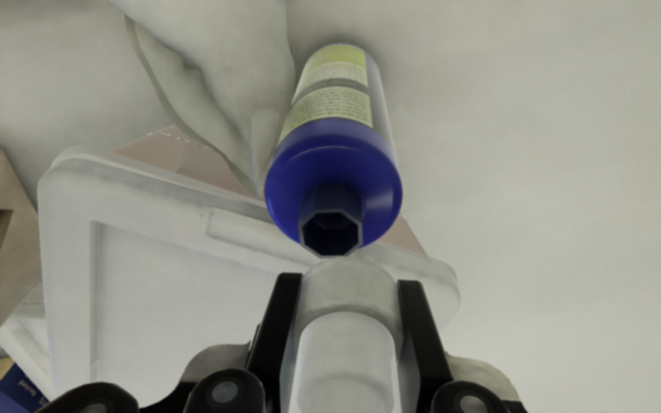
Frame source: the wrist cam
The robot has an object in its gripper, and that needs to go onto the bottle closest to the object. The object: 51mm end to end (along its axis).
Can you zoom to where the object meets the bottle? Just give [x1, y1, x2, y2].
[190, 113, 490, 413]
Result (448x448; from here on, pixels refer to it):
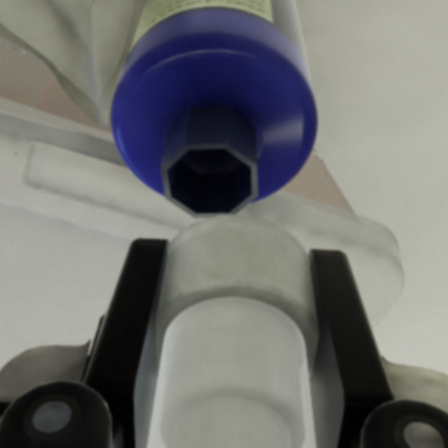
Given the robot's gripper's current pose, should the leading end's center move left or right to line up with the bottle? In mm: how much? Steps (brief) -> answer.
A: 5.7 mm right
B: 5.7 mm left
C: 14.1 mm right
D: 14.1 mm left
Leading end at [235, 275], bottle at [210, 182]
Gap along the axis ≈ 24.5 mm
Pushed straight on, it lands at [236, 189]
Its miss has a component of 26.1 px right
Scale that way ≈ 4.61 px/mm
Offset = 26.1 / 4.61 = 5.7 mm
Answer: B
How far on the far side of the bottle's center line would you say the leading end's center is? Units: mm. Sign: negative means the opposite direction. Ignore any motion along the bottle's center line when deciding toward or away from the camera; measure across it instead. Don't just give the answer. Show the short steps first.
Leading end at [235, 275], bottle at [210, 182]
Gap along the axis ≈ 24.5 mm
Pushed straight on, it lands at [236, 189]
Its miss has a component of 5.9 px farther from the camera
Scale that way ≈ 3.54 px/mm
Offset = 5.9 / 3.54 = 1.7 mm
Answer: 1.7
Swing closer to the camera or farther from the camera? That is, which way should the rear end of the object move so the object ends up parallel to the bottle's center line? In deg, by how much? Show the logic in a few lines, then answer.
If it were straight, the object would be seen about 49° from end-on
It's seen about 41° from end-on
Its rear end leans 49 - 41 = 8° closer to the camera, so its leading end points farther from the camera
Answer: Farther, 8°
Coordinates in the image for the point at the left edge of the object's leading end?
[160, 272]
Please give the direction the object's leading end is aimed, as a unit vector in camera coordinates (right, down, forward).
[0.06, -0.47, 0.88]
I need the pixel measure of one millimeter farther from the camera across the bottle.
3.6
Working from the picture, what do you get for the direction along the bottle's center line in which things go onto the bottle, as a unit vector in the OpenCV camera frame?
[0.04, -0.58, 0.82]
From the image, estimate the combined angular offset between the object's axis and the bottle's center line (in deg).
7°
